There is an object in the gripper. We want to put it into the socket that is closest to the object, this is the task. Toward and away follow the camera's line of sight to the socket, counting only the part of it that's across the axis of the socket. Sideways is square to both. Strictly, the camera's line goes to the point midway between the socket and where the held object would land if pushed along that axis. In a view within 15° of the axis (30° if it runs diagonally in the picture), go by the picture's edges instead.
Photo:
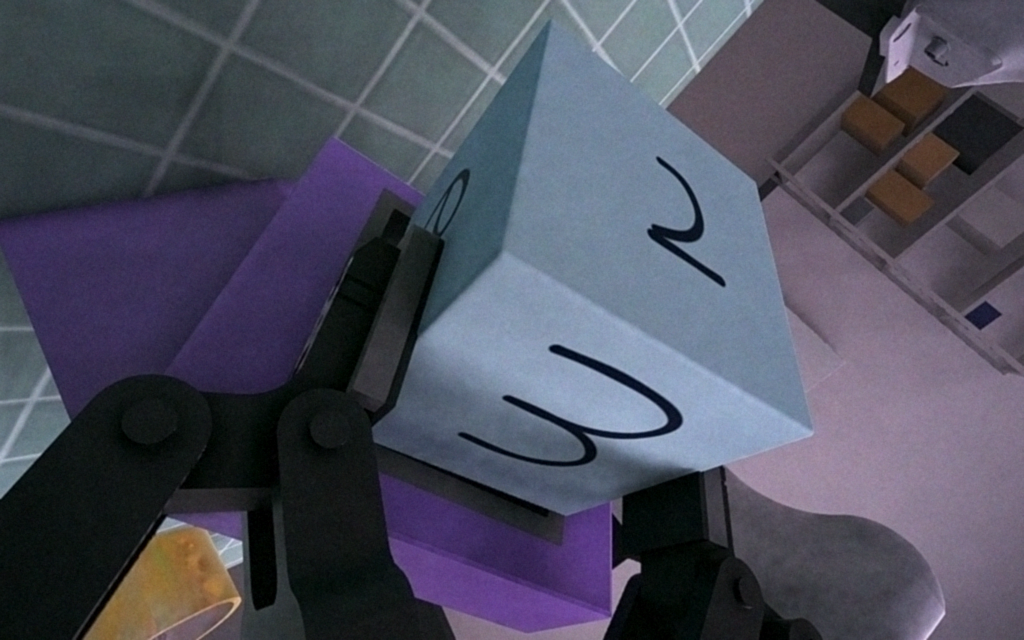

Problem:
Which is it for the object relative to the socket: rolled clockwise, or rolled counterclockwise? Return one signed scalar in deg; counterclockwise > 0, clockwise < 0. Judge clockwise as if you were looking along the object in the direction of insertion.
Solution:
1.5
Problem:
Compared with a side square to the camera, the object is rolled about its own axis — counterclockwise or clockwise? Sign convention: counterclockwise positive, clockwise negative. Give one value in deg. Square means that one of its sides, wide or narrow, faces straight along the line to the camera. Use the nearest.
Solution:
31.8
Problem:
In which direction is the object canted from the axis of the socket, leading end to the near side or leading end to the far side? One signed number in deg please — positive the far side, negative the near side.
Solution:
4.2
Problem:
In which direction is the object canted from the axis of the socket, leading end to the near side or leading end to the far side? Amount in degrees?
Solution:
4.2 deg to the far side
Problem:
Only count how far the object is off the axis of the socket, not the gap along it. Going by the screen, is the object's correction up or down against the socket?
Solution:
The correction is up on the screen.
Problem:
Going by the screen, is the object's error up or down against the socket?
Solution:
The error is down on the screen.
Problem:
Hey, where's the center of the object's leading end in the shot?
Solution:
(484, 355)
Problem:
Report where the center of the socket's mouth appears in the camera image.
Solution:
(464, 350)
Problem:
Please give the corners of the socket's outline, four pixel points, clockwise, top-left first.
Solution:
(394, 207), (564, 313), (548, 518), (300, 411)
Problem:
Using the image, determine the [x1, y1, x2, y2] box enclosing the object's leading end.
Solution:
[329, 213, 581, 517]
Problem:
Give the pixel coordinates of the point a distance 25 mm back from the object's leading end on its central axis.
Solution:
(536, 313)
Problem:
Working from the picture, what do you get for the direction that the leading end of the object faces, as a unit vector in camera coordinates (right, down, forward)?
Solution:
[-0.55, 0.46, 0.70]
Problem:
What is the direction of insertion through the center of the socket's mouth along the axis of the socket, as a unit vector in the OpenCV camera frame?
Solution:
[-0.59, 0.49, 0.64]
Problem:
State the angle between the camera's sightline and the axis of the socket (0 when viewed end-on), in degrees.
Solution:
43.9
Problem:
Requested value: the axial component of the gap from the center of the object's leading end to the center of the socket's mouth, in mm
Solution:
4
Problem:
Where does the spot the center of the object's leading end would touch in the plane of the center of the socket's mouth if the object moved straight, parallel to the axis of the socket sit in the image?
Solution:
(476, 361)
